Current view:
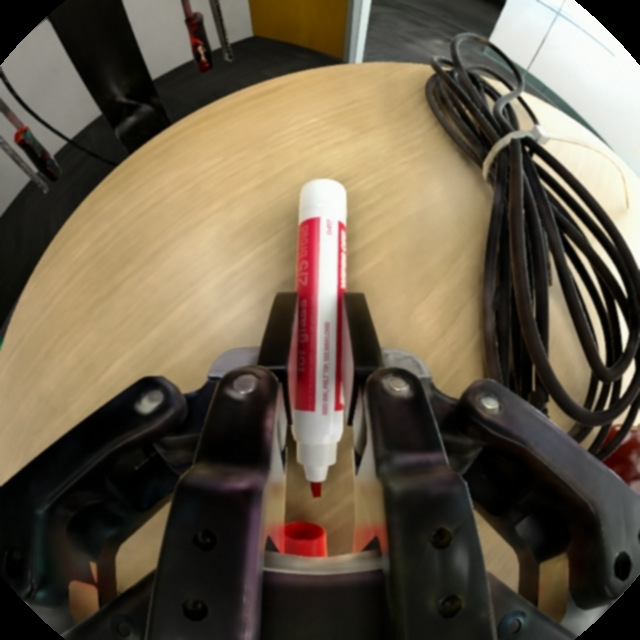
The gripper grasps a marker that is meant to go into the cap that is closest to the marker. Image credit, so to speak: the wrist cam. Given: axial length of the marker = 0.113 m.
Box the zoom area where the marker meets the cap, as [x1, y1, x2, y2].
[230, 400, 400, 570]
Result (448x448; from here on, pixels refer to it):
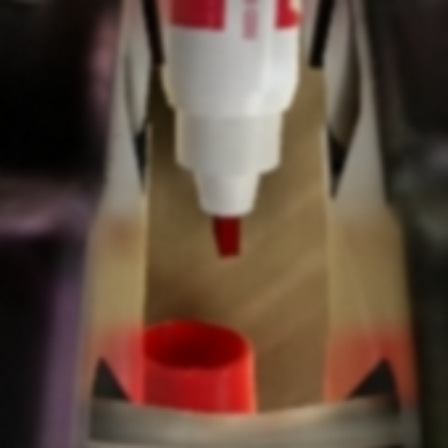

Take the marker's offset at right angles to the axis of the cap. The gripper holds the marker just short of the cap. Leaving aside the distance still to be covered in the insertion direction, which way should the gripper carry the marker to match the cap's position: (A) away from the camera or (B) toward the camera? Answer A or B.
B

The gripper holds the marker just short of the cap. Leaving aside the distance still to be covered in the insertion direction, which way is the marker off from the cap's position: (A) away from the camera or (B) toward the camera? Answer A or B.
A

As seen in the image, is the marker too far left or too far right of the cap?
Too far right

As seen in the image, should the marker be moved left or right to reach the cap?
Left

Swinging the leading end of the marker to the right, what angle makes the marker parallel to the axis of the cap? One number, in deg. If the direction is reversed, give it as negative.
0

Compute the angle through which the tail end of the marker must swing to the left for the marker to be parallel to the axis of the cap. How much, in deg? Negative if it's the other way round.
0

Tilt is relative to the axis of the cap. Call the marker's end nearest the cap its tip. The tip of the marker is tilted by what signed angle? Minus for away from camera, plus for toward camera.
-3°

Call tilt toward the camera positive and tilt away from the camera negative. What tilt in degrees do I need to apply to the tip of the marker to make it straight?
+3°

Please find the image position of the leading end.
[227, 253]

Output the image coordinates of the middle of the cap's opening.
[191, 345]

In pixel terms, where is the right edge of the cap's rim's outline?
[245, 346]

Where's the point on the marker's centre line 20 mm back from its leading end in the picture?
[230, 109]

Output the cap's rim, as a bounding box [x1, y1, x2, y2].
[138, 323, 245, 370]

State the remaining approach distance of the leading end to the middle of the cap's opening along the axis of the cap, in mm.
13.6 mm

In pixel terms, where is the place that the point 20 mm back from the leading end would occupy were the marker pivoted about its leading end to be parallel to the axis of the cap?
[231, 108]

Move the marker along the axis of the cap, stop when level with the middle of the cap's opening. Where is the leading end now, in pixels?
[224, 341]
